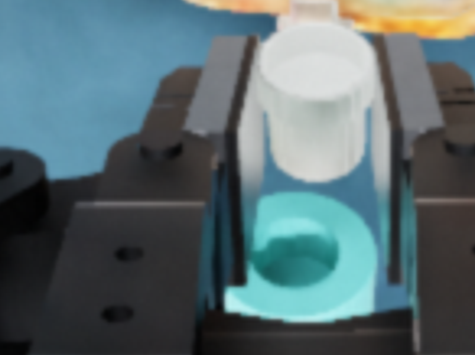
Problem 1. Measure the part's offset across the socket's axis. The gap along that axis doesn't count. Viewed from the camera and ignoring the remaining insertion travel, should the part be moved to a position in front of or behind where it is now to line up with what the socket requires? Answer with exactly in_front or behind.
in_front
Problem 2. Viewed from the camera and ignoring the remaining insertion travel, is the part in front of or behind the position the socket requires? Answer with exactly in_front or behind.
behind
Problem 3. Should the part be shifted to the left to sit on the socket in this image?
Yes
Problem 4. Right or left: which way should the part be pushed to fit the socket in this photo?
It should be pushed to the left.
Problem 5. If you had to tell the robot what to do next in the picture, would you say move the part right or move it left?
I'd say move it left.
